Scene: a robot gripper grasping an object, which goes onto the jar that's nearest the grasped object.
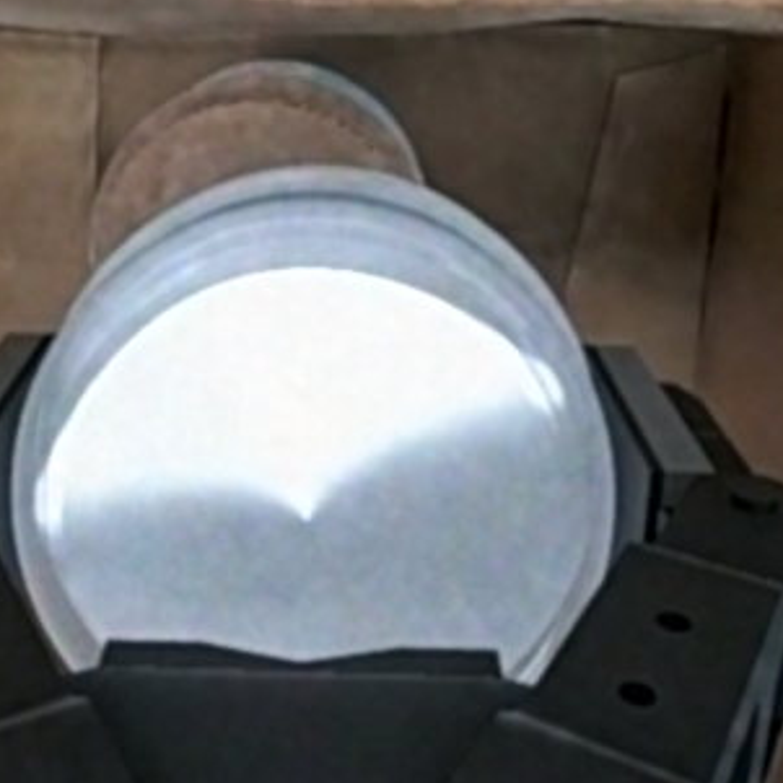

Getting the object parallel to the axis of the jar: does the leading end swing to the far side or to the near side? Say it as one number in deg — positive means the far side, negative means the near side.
-7

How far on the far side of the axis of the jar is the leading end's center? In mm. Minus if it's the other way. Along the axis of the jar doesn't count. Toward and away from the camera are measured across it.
4.7

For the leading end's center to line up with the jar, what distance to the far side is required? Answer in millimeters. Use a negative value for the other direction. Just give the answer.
-4.7

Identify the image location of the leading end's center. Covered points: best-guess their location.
(318, 423)

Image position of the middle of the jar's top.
(256, 268)

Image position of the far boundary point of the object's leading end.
(268, 665)

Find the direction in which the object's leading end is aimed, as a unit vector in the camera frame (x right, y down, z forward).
[0.03, -0.09, 0.99]

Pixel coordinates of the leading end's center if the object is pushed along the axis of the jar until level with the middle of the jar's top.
(327, 307)
